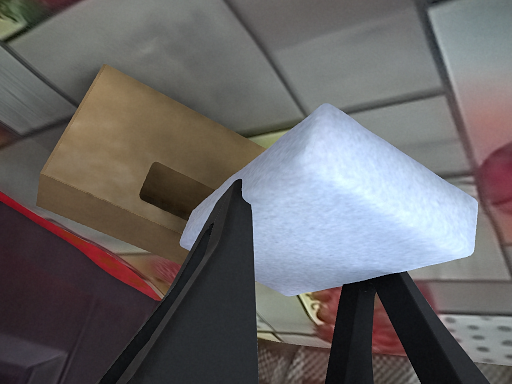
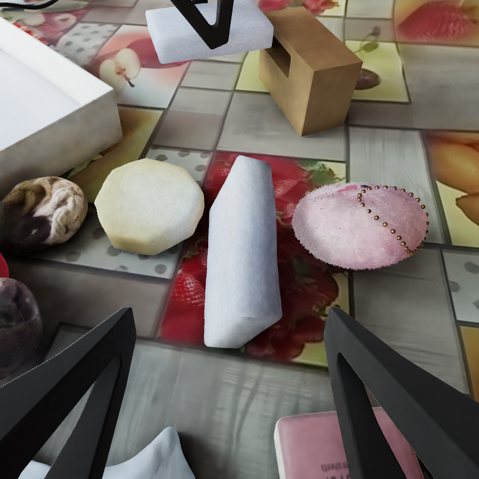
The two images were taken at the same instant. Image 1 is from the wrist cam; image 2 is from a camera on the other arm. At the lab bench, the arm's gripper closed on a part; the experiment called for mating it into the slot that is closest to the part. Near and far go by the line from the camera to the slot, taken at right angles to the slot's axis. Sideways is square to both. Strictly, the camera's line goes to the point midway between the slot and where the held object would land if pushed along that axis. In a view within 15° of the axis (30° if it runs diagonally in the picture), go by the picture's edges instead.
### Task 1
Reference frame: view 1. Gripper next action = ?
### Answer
Turn the part 2 deg counterclockwise, as seen from its back end. Move the part 14.0 mm left and 20.3 mm up in the image. Then guide it straight in.
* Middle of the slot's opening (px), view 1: (204, 206)
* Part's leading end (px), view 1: (241, 254)
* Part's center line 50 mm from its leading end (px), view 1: (310, 224)
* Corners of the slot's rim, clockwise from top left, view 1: (153, 160), (264, 212), (253, 250), (136, 198)
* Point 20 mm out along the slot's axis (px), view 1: (223, 190)
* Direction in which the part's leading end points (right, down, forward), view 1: [-0.45, 0.31, 0.84]
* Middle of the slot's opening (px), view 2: (276, 51)
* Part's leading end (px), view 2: (262, 22)
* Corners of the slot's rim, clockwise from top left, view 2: (265, 25), (291, 55), (288, 79), (263, 48)
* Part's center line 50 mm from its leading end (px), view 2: (202, 29)
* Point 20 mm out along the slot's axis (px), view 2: (253, 55)
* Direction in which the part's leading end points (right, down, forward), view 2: [0.94, -0.26, 0.20]
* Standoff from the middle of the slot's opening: 6.3 mm
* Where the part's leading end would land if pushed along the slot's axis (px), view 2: (269, 20)
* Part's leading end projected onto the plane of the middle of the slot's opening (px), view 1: (234, 258)
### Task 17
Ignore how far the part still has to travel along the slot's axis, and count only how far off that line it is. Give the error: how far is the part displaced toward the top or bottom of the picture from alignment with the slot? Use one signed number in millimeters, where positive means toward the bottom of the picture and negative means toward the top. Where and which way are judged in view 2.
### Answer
-22.3 mm
